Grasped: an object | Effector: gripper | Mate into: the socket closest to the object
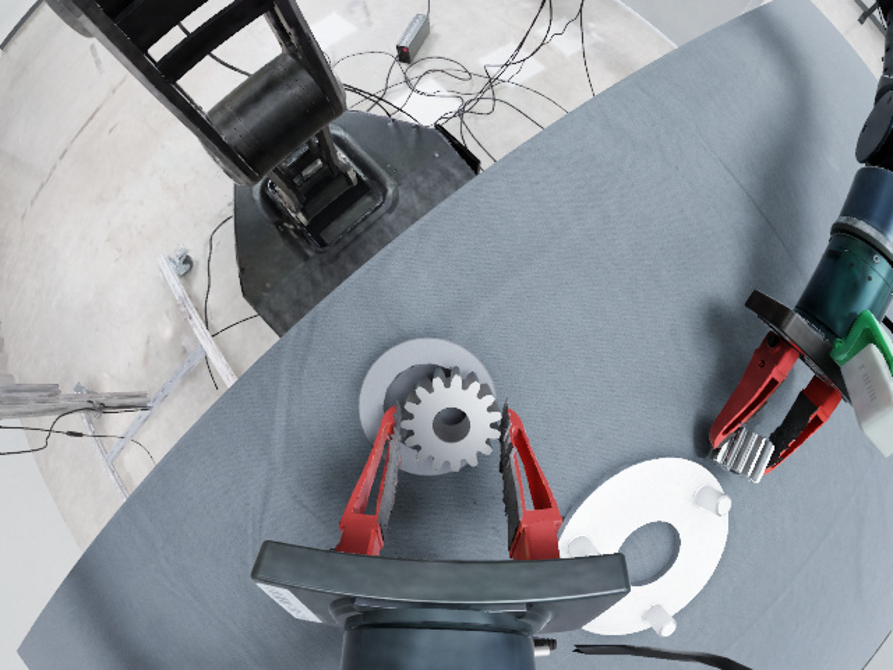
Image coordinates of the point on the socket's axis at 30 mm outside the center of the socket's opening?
[422, 416]
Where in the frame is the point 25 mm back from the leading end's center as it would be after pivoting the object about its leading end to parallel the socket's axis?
[450, 416]
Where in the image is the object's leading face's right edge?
[495, 409]
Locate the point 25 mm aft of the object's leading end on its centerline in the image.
[451, 425]
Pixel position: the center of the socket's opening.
[427, 408]
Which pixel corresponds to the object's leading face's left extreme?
[406, 409]
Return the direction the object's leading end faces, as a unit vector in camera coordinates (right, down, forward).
[0.01, -0.06, 1.00]
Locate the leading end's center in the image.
[451, 409]
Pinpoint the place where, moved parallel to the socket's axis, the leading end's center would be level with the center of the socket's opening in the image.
[451, 408]
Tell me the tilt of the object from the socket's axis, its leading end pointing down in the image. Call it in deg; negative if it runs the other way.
-7.9
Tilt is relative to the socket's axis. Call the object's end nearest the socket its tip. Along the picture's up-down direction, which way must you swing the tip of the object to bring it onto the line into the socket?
Downward
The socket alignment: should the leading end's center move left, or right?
left
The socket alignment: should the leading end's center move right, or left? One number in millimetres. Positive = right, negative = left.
-12
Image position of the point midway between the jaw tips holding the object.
[451, 408]
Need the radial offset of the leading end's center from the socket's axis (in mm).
12 mm
